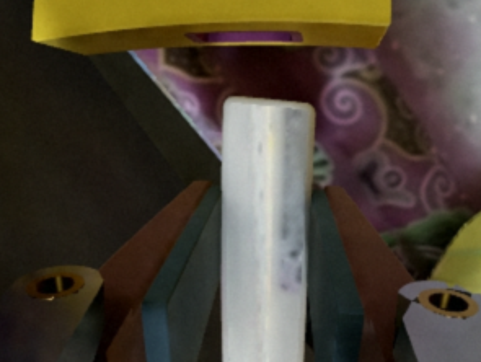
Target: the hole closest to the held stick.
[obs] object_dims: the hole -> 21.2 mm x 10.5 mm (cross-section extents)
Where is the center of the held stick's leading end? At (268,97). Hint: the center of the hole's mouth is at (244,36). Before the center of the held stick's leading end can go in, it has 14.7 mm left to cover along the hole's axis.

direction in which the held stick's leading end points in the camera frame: [0.04, -0.95, -0.30]
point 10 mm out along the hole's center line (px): (243,78)
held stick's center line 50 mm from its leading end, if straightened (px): (263,315)
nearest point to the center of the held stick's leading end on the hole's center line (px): (242,99)
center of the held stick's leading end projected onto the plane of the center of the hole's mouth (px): (270,33)
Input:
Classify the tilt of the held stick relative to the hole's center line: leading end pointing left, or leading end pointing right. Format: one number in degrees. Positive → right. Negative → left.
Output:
1
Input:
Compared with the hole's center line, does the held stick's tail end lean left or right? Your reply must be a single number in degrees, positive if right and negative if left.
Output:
-1
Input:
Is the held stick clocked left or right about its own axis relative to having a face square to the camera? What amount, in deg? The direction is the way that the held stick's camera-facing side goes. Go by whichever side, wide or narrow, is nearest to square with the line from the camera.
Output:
left, 3 degrees
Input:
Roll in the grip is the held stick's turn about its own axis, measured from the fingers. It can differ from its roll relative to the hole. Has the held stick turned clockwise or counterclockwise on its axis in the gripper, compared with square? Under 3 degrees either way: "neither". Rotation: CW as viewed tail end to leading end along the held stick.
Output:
neither
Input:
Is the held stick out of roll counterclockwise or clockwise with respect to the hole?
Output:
clockwise
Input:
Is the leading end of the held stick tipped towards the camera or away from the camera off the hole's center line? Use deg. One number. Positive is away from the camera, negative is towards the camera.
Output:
0
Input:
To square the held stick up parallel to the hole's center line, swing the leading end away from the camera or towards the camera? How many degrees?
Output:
0 degrees
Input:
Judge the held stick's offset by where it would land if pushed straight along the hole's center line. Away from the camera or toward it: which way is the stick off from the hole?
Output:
toward
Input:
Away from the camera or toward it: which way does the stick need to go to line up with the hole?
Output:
away
